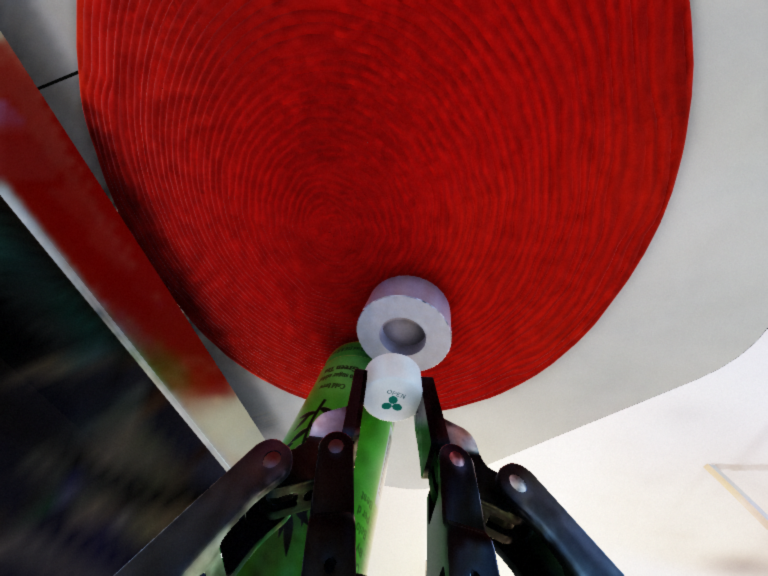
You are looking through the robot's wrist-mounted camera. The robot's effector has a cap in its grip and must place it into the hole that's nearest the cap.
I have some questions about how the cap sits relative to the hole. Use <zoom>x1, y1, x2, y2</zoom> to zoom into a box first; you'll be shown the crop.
<zoom>350, 270, 480, 400</zoom>
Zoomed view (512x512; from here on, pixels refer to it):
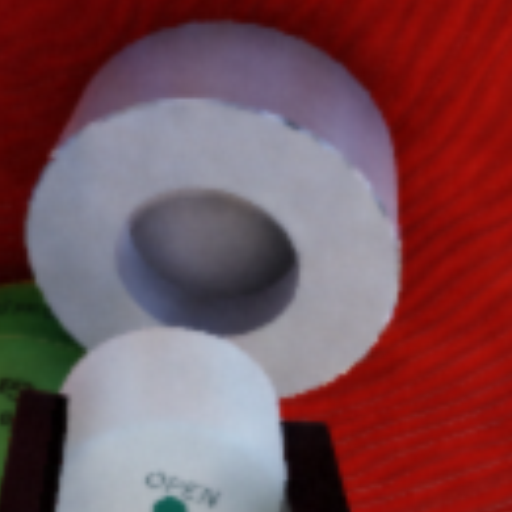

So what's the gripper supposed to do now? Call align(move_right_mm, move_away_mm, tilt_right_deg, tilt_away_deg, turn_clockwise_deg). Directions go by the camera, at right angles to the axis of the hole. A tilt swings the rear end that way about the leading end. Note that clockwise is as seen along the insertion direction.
align(0.6, 1.6, -10, 5, 0)
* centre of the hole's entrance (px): (205, 265)
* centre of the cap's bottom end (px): (167, 411)
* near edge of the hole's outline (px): (222, 190)
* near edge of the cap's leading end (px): (185, 323)
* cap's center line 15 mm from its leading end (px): (167, 500)
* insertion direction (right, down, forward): [0.21, -0.45, 0.87]
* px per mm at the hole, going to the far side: 4.7
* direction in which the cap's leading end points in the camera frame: [0.03, -0.40, 0.91]
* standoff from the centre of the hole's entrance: 34.0 mm
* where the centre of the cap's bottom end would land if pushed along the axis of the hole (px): (203, 257)
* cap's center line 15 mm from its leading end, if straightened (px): (145, 504)
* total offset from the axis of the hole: 1.7 mm
